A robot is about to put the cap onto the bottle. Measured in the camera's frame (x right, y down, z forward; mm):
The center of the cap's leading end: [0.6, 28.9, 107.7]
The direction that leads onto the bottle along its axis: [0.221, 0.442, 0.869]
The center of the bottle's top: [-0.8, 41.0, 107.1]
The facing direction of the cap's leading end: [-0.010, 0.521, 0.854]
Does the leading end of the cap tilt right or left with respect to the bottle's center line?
Left
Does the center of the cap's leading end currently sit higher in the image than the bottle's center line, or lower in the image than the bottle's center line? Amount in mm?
11.1 mm higher
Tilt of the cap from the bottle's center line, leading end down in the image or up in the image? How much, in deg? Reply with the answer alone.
4° down
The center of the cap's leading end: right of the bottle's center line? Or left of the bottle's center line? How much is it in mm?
2.5 mm right
